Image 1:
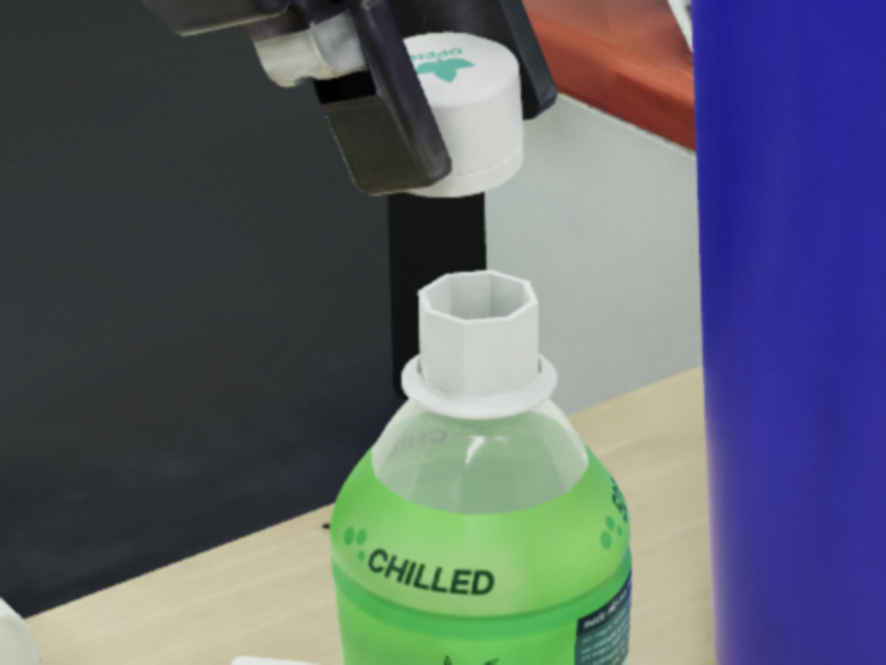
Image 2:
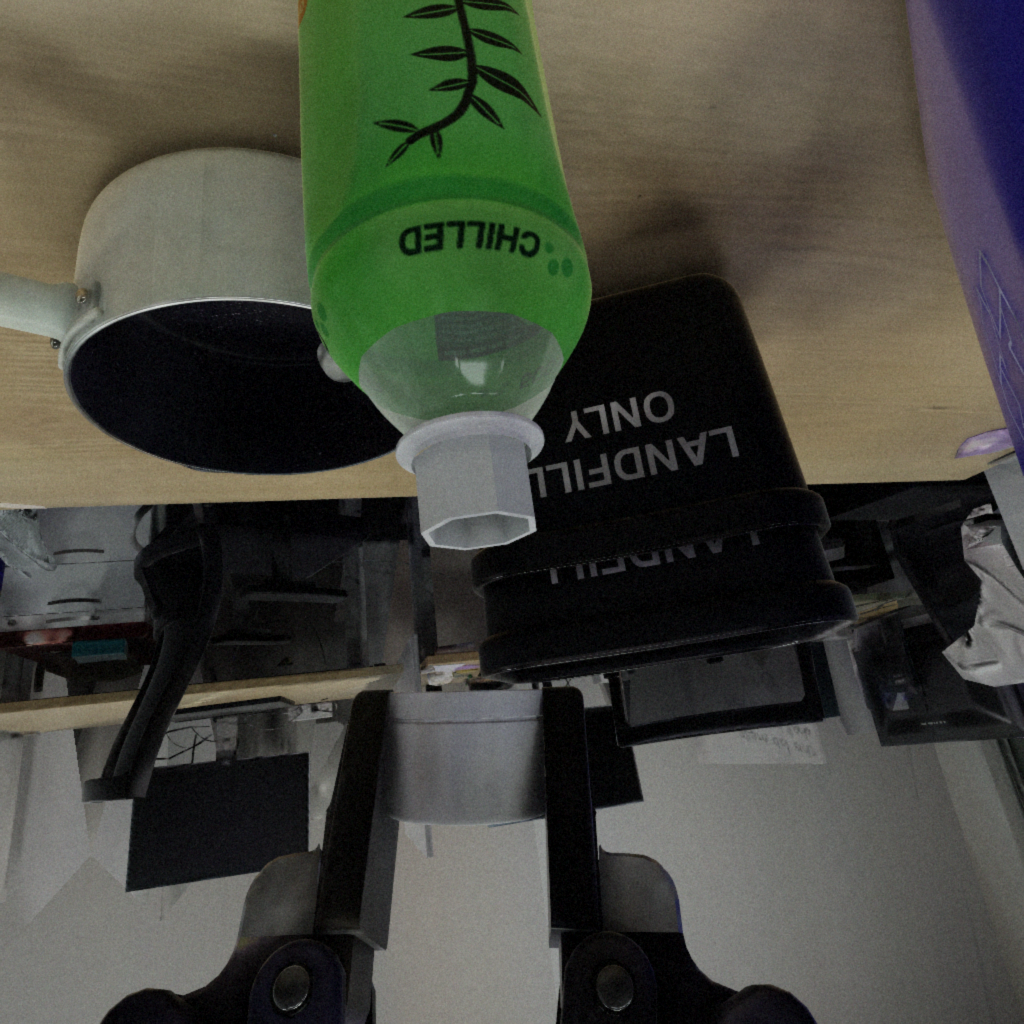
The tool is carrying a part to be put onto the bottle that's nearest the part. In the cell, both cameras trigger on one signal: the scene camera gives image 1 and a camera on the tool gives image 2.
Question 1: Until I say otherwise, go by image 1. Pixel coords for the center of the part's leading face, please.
(447, 159)
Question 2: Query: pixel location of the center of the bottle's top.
(477, 296)
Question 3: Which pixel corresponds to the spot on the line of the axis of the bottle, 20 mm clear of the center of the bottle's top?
(476, 206)
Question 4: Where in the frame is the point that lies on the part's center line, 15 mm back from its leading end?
(444, 92)
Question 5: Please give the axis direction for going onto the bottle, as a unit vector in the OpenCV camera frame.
[0.02, 0.89, 0.46]
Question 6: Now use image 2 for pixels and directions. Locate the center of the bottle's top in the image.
(480, 532)
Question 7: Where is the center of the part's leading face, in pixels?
(469, 690)
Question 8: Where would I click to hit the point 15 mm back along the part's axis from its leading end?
(469, 776)
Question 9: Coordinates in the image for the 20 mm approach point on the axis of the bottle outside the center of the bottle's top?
(491, 628)
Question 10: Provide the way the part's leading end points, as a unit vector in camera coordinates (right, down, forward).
[-0.02, -0.96, 0.27]
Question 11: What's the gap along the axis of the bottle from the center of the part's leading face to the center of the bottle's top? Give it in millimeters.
31.4 mm
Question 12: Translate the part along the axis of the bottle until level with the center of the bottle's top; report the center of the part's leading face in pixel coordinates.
(453, 531)
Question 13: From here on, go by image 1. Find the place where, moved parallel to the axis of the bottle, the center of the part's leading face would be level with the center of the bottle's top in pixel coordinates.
(450, 301)
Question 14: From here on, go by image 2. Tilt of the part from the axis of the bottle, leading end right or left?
right
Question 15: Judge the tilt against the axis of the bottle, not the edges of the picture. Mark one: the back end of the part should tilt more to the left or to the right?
right
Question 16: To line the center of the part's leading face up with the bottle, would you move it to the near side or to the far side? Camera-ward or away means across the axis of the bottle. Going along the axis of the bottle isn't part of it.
far side
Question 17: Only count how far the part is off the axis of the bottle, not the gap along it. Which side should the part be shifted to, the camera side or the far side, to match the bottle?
The far side, 2.6 mm.
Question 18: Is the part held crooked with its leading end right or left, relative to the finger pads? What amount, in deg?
0°
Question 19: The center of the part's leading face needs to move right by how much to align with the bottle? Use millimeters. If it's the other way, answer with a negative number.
5.4
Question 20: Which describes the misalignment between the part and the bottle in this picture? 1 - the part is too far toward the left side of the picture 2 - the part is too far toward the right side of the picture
1
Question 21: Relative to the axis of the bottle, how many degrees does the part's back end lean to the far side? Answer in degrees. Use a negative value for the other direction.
4
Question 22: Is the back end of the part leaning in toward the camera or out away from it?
away
